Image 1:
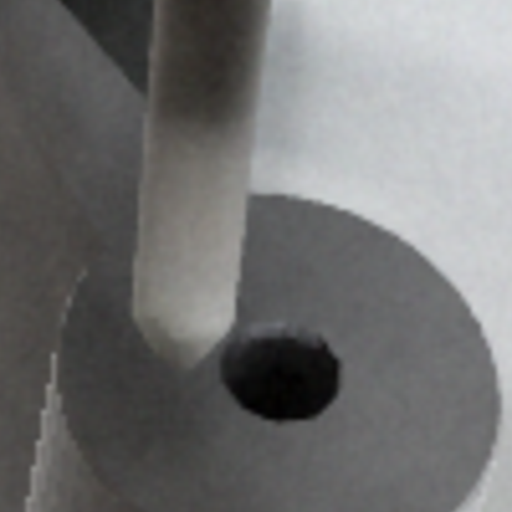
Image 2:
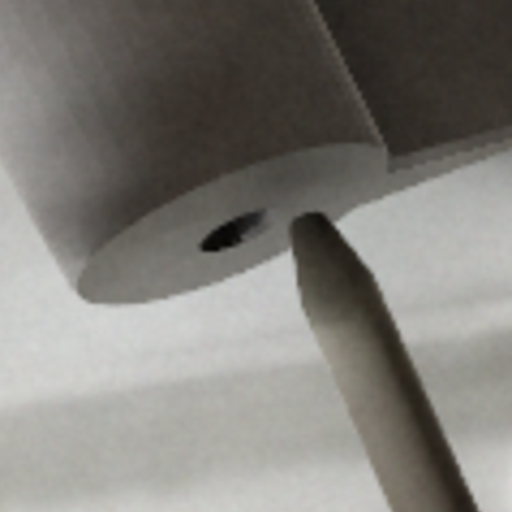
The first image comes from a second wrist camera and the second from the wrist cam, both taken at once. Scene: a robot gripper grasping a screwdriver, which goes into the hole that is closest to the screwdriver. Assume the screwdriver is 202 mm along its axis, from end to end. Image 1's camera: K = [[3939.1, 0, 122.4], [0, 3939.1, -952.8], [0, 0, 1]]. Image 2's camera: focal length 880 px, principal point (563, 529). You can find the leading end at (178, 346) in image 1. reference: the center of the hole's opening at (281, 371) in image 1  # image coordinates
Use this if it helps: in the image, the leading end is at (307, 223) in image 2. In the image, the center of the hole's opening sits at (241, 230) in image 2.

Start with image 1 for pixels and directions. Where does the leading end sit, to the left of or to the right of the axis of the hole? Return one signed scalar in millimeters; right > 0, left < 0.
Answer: -6.4

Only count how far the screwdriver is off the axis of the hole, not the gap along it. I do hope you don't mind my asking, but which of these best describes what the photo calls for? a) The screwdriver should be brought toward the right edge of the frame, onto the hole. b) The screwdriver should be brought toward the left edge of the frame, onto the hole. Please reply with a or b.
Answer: a
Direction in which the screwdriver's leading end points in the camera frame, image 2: [-0.41, -0.91, 0.10]
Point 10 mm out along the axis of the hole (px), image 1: (305, 266)

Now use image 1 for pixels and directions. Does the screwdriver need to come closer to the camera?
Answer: No.
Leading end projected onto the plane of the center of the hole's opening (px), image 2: (290, 189)
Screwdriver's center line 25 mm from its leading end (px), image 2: (431, 507)
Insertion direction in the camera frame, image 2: [-0.44, -0.88, -0.17]
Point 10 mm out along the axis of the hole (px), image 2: (300, 340)
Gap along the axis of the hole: 2.9 mm
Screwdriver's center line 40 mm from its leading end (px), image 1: (214, 42)

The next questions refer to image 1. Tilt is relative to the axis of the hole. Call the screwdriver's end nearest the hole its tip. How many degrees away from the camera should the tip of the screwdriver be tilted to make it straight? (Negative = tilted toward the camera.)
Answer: -16°

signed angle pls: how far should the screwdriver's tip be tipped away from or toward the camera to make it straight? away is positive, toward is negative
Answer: -16°

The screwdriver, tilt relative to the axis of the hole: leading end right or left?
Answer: Right

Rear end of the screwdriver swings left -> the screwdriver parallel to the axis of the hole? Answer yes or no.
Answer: No
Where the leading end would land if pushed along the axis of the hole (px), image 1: (172, 376)

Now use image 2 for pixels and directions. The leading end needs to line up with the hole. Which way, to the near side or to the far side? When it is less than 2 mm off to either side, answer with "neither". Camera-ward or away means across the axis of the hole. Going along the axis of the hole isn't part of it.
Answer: Far side

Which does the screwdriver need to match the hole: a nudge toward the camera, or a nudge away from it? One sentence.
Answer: It needs a nudge away from the camera.

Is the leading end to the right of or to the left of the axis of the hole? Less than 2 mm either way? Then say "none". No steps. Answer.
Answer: Right

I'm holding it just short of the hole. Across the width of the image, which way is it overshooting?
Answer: To the right.
